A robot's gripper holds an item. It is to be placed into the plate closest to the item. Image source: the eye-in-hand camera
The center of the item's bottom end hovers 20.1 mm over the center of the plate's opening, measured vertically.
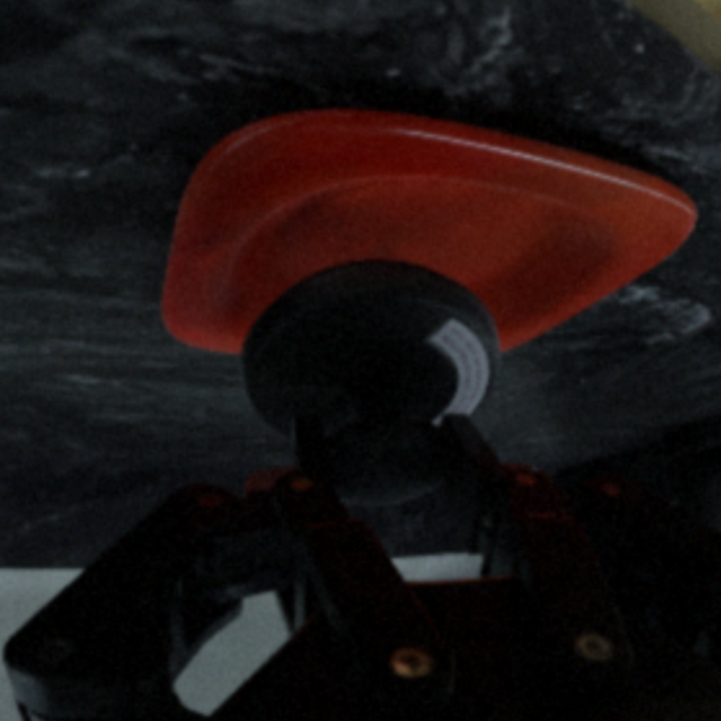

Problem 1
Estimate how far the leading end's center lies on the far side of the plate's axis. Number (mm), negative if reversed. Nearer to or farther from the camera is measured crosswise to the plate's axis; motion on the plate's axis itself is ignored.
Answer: -7.4
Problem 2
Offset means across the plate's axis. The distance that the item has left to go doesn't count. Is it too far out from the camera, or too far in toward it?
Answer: Too far in toward the camera, 7.4 mm.
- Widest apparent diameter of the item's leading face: 223 px
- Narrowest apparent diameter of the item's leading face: 154 px
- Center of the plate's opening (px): [411, 289]
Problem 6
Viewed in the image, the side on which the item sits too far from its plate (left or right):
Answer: Left
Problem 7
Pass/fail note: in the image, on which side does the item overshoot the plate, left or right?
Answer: Left
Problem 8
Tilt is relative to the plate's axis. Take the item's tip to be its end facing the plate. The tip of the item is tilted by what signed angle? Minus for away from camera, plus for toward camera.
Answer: -25°
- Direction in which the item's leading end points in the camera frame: [-0.01, -0.79, 0.61]
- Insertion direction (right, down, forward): [-0.04, -0.97, 0.22]
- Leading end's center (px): [368, 347]
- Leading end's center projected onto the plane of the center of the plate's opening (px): [362, 285]
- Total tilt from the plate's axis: 25 degrees
